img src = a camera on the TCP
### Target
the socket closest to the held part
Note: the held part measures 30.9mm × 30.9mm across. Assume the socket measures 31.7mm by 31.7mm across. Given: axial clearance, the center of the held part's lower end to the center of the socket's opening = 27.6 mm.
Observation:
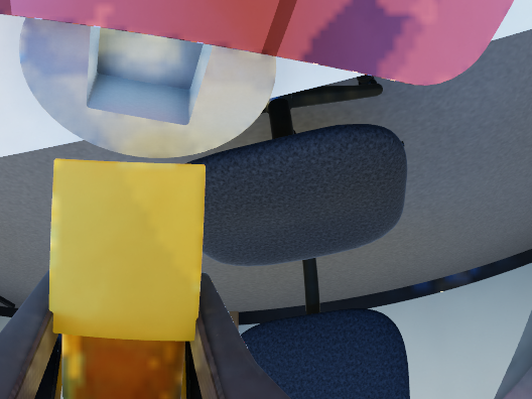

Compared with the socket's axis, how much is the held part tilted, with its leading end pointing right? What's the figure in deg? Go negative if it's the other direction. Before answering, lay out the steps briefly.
Leading end at [132, 164]
50 mm back along its center line: [123, 361]
If it were straight, that would be at [92, 381]
The difference has a component of 31.6 px right
At about 4.73 px/mm, that's 31.6 / 4.73 = 6.7 mm
Its rear end leans asin(6.7 / 50) = 8° that way, so its leading end points left
Final answer: -8
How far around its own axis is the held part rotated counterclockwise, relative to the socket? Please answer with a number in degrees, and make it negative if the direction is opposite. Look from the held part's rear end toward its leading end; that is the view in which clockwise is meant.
6
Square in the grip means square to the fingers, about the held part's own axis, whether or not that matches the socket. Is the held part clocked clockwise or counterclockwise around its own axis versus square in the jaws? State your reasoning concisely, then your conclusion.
Across its leading end, its midline runs from [67, 161] to [197, 166]
Square in the fingers, that would run from [67, 160] to [197, 166]
So it's rolled about 2° counterclockwise
Final answer: counterclockwise
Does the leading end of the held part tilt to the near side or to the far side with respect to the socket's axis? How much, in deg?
near side, 34°
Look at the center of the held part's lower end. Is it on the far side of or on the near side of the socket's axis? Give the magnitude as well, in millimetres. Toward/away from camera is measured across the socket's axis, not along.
far side, 2.2 mm
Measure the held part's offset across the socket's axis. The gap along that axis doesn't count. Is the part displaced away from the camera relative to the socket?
Yes
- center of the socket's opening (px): [143, 78]
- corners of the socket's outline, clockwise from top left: [90, 22], [213, 44], [187, 125], [86, 107]
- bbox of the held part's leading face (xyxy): [52, 158, 206, 167]
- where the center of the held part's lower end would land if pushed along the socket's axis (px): [145, 85]
